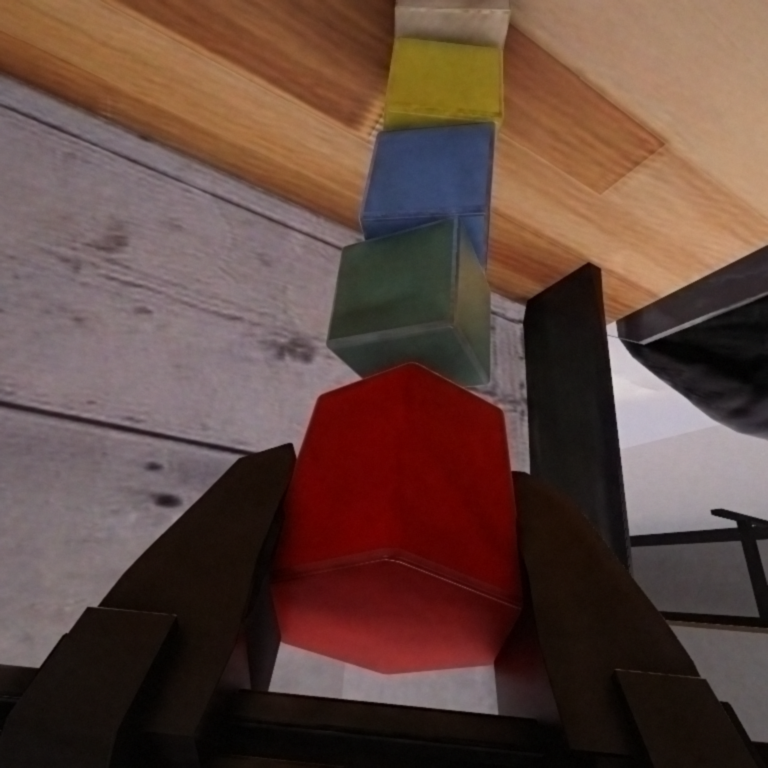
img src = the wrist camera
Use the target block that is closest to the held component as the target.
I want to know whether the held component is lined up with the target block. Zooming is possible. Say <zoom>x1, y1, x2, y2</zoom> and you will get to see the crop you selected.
<zoom>210, 200, 630, 620</zoom>
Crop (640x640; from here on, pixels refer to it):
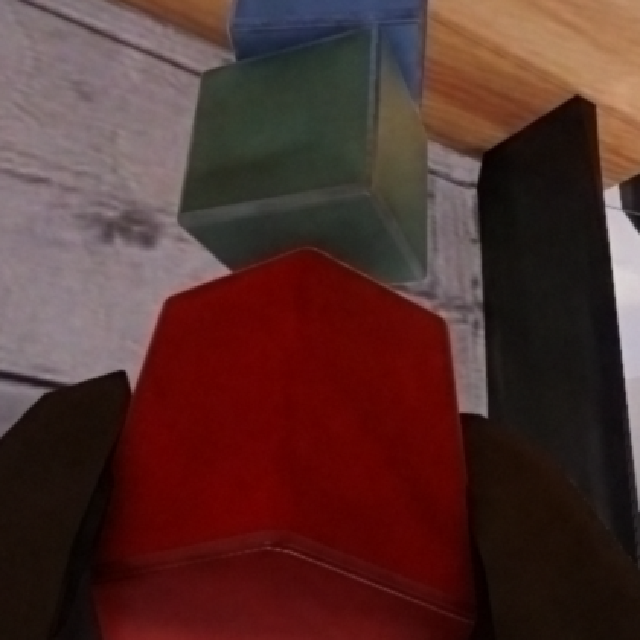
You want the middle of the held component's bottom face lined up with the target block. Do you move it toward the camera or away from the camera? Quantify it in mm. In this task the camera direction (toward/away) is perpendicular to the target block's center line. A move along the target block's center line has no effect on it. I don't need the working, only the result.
2 mm toward
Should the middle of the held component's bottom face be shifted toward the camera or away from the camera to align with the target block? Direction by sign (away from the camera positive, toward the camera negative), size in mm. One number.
-2
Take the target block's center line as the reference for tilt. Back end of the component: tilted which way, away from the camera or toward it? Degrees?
Toward the camera, 24°
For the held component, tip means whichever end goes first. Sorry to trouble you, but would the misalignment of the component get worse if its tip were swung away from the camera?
Yes
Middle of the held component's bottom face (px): (300, 361)
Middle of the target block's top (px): (307, 256)
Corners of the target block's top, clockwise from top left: (171, 226), (375, 189), (430, 284), (259, 304)
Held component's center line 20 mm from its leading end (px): (293, 484)
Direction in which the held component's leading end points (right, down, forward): [0.08, -0.65, 0.76]
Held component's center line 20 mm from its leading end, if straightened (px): (293, 508)
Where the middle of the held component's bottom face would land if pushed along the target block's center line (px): (306, 262)
